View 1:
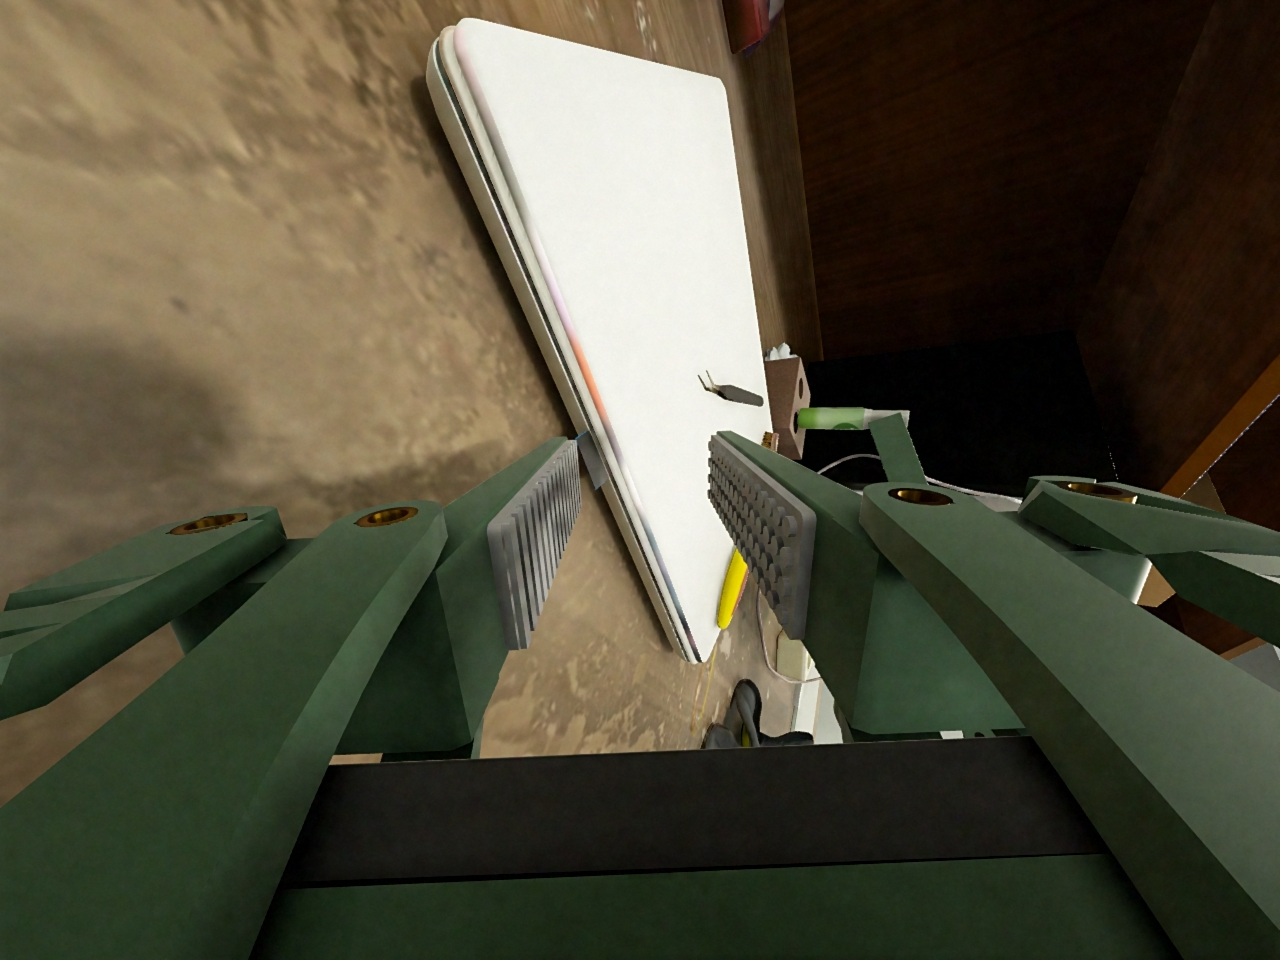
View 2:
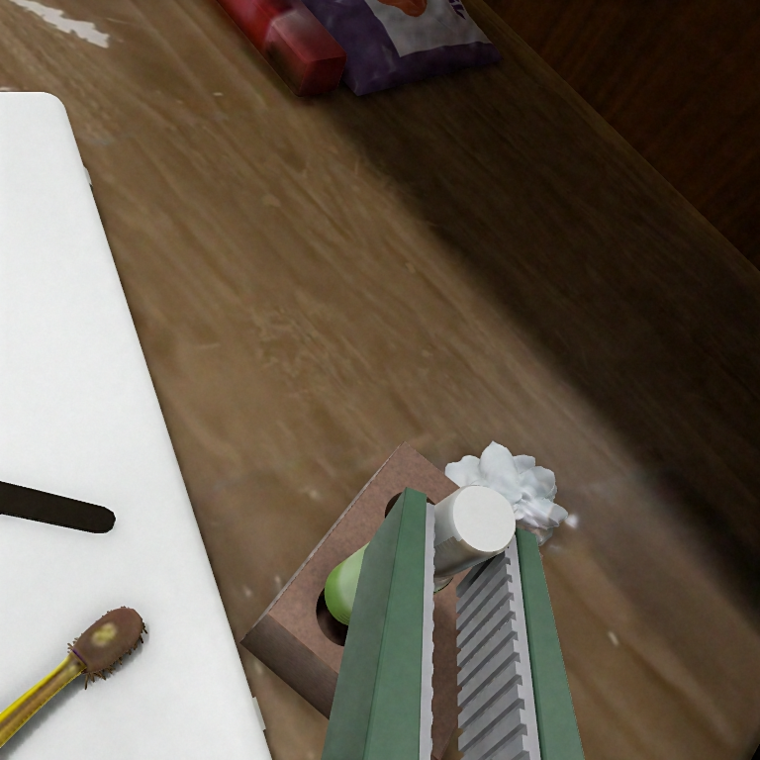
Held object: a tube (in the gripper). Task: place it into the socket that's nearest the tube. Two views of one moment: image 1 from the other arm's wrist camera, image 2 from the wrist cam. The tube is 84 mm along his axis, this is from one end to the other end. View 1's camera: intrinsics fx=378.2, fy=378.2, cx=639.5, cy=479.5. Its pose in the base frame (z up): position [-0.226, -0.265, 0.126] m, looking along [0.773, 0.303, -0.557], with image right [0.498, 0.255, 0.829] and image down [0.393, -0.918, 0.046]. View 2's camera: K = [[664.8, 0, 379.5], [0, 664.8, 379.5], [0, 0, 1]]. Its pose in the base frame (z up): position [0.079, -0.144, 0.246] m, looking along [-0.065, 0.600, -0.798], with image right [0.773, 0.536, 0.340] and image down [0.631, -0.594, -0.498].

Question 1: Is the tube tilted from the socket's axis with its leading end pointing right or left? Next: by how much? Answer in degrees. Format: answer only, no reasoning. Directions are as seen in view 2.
right, 1°
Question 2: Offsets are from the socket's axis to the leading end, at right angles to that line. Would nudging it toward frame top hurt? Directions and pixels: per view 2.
Yes
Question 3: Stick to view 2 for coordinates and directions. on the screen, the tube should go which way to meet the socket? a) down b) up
a
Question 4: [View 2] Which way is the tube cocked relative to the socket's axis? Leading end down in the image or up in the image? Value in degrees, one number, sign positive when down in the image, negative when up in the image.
-4
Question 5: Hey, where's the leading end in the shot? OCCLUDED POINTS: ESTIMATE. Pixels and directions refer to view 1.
(799, 418)
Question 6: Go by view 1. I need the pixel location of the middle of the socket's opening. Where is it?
(795, 422)
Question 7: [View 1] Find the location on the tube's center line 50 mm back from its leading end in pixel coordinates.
(860, 419)
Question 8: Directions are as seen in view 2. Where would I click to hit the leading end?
(353, 593)
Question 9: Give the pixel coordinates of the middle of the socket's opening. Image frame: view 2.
(349, 611)
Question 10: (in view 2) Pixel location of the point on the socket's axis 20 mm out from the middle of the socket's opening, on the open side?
(371, 595)
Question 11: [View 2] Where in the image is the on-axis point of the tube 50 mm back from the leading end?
(414, 557)
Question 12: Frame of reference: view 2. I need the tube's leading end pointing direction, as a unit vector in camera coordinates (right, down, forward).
[-0.33, 0.44, 0.83]
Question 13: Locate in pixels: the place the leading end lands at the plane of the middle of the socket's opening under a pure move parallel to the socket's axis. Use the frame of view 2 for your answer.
(350, 596)
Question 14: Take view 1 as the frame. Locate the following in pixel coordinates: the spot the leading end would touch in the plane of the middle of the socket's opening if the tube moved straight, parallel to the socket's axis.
(795, 418)
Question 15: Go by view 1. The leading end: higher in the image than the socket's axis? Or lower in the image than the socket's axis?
higher
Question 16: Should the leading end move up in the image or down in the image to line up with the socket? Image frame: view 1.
down
